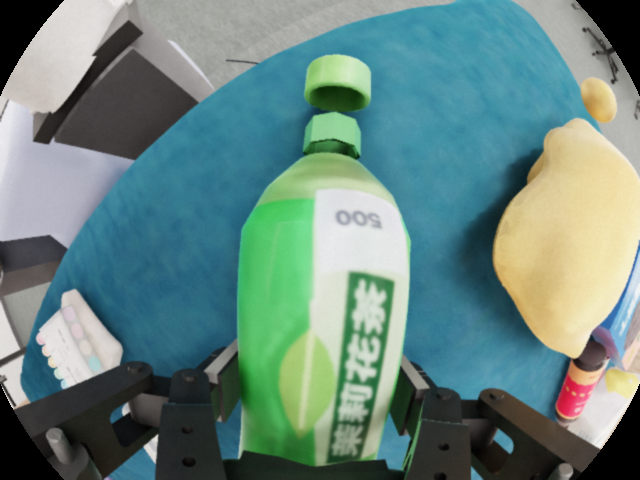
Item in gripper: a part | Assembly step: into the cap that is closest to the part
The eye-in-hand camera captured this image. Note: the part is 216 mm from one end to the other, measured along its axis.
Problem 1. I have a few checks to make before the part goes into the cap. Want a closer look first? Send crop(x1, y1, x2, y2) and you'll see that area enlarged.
crop(220, 30, 490, 300)
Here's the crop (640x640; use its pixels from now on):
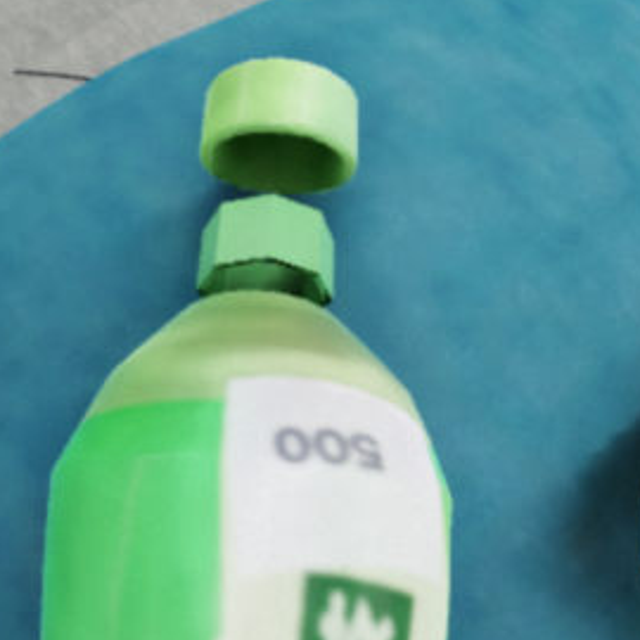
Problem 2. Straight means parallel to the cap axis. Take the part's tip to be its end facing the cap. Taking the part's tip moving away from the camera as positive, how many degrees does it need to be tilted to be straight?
-15°
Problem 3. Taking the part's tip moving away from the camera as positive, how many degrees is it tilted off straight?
15°
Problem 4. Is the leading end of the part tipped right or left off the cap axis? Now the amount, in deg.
left, 1 degree
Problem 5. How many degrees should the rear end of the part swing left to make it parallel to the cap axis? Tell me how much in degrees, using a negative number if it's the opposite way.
1
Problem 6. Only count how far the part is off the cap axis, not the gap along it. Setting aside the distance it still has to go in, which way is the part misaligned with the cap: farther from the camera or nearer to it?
Farther
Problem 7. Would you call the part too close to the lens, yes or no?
No
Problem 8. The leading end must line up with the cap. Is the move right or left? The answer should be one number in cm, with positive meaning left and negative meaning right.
-0.1
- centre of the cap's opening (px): x=277, y=165
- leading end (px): x=268, y=234
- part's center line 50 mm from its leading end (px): x=250, y=480
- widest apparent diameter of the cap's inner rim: 140 px
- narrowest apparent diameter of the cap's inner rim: 61 px
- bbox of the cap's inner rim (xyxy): [208, 131, 347, 193]
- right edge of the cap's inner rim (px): x=347, y=173
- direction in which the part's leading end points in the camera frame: [0.08, -0.98, 0.16]
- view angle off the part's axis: 54 degrees
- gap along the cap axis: 1.3 cm
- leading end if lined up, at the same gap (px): x=272, y=224
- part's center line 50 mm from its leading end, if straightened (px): x=245, y=484
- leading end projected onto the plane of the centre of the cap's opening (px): x=273, y=177
